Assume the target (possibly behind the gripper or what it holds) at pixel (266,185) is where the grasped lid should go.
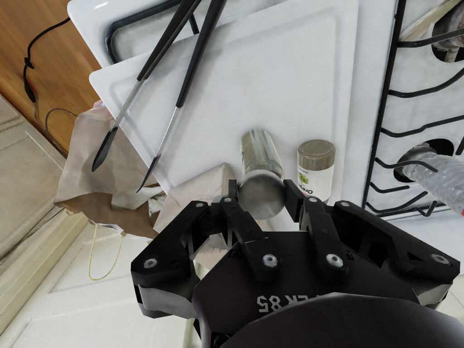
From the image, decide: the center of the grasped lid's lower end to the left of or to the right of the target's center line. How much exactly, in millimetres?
Left, 8 mm

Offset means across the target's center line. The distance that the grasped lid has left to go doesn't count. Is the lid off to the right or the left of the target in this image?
The left

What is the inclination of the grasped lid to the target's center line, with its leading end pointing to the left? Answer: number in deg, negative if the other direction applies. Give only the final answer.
6

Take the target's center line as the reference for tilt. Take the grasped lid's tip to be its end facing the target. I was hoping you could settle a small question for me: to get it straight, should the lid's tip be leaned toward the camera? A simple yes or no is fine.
Yes

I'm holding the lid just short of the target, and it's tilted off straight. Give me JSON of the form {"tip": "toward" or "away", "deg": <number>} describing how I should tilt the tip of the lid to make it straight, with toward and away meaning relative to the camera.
{"tip": "toward", "deg": 19}

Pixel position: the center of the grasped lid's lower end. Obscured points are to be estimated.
[259, 192]

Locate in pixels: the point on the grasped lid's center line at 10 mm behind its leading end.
[261, 196]

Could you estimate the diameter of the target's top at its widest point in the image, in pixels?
40 px

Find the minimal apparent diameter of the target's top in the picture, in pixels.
29 px

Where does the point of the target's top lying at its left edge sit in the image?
[246, 189]

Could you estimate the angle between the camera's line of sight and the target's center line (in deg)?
42°

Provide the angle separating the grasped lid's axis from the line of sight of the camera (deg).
25°

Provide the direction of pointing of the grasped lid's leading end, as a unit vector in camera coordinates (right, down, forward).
[-0.03, -0.29, 0.96]

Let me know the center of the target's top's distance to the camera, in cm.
18.4 cm

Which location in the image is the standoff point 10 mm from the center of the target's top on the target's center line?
[267, 192]

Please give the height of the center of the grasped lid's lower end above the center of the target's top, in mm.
12 mm

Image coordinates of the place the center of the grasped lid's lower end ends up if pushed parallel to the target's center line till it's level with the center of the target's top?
[257, 184]

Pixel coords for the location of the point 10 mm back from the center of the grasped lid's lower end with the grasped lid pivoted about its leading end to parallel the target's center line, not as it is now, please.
[260, 200]
